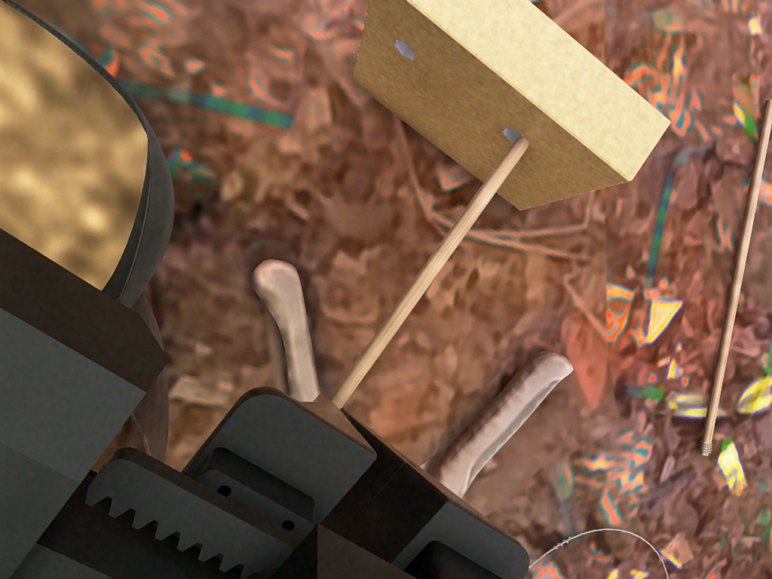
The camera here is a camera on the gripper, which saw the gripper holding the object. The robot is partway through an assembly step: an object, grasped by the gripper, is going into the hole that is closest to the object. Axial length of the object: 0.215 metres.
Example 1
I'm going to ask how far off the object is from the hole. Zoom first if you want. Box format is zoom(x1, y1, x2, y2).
zoom(470, 110, 570, 210)
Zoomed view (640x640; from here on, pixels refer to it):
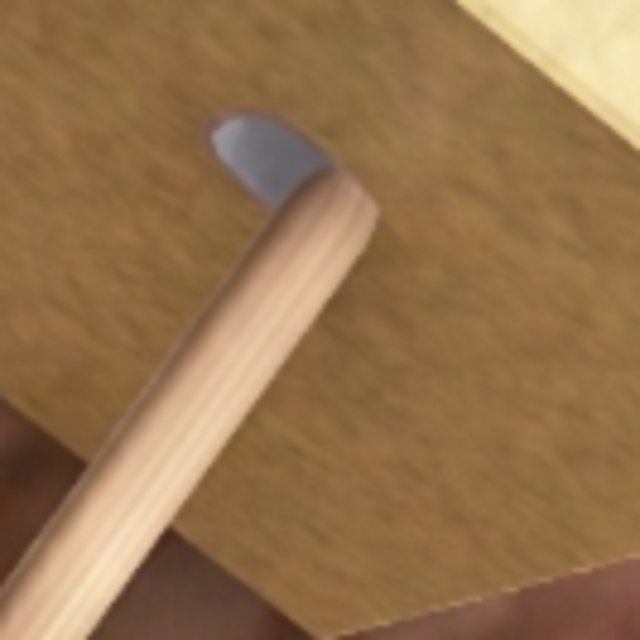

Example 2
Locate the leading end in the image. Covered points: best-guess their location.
(343, 195)

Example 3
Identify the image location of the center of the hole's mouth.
(289, 176)

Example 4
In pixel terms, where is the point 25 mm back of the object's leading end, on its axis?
(86, 553)

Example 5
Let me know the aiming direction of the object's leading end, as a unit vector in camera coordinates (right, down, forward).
[0.58, -0.81, 0.06]

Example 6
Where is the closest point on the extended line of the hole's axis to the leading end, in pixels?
(287, 179)

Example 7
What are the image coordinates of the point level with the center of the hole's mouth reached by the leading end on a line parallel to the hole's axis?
(345, 192)

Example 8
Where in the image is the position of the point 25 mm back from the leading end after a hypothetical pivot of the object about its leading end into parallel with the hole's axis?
(91, 560)

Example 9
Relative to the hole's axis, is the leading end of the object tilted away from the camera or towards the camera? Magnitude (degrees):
Away, 0.8°

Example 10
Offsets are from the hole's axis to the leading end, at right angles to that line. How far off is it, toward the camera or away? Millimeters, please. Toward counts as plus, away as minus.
+2.2 mm

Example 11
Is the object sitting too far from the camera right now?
No
